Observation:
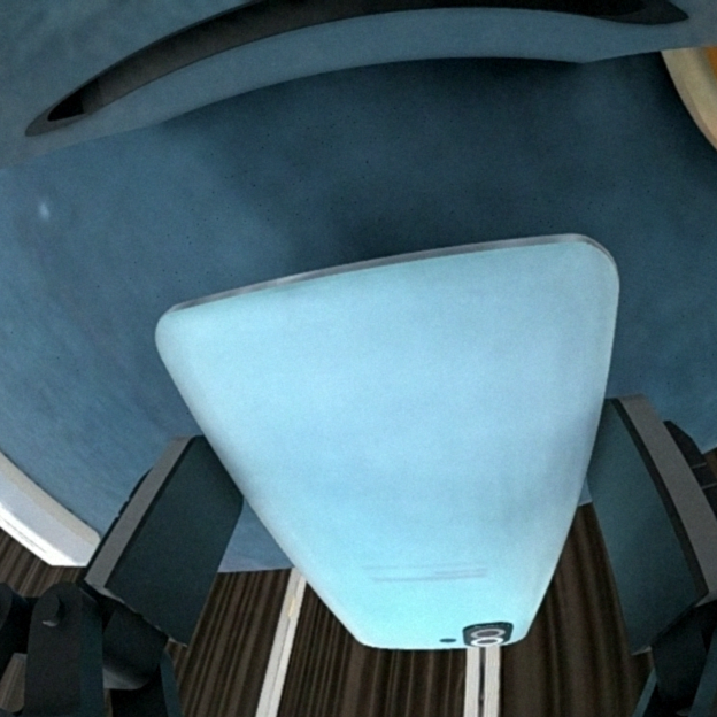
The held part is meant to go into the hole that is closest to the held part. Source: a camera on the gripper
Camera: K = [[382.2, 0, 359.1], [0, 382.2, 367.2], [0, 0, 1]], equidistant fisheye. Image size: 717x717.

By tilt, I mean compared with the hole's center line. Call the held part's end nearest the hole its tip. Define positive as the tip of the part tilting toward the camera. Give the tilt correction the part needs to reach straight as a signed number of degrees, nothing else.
5

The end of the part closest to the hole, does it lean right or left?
It leans left.
